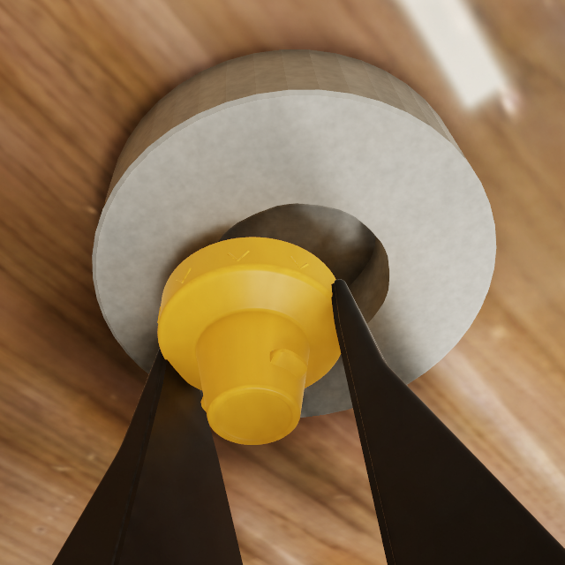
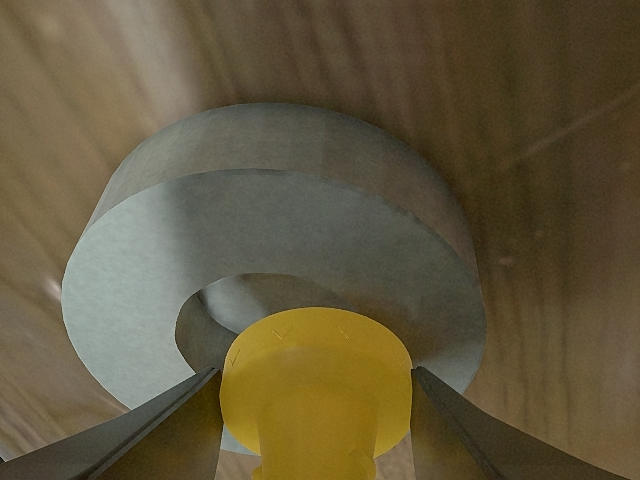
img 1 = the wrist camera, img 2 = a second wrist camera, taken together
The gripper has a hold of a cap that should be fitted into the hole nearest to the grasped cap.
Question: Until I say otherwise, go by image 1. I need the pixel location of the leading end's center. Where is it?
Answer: (252, 309)

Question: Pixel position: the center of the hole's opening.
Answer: (296, 285)

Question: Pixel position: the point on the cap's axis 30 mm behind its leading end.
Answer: (253, 415)

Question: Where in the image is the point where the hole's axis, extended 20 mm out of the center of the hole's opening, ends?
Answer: (304, 343)

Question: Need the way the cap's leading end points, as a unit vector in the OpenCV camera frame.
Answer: [-0.05, -0.64, 0.76]

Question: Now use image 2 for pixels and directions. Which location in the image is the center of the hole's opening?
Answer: (272, 344)

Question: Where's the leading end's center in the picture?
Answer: (318, 374)

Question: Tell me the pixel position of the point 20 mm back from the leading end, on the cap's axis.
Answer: (316, 455)

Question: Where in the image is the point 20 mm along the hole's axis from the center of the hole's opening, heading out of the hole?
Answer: (261, 421)

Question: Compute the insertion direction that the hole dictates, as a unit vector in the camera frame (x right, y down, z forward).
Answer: [0.06, -0.65, 0.76]

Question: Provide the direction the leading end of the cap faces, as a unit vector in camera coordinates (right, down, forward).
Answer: [0.02, -0.61, 0.79]

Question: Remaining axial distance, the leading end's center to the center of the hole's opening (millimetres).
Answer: 6 mm

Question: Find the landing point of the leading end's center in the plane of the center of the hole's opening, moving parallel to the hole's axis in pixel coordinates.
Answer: (319, 353)

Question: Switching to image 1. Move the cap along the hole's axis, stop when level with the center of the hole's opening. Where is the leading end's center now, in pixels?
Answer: (251, 293)

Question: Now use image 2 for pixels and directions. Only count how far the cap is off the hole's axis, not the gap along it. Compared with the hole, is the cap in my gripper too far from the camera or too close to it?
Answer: It's too far from the camera.

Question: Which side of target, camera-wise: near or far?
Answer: Far.

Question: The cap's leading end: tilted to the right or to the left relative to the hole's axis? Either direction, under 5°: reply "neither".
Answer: neither

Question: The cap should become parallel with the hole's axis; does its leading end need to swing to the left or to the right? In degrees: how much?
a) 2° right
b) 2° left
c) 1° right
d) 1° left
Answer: a

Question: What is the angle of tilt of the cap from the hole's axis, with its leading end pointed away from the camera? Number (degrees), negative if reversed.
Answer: 3

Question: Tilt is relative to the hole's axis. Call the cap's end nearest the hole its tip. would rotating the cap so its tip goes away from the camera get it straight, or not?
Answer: no

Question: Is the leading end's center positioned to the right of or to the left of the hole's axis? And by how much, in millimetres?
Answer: right, 11 mm

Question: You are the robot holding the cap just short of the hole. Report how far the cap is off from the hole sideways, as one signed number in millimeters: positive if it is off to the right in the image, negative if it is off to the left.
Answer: +11 mm
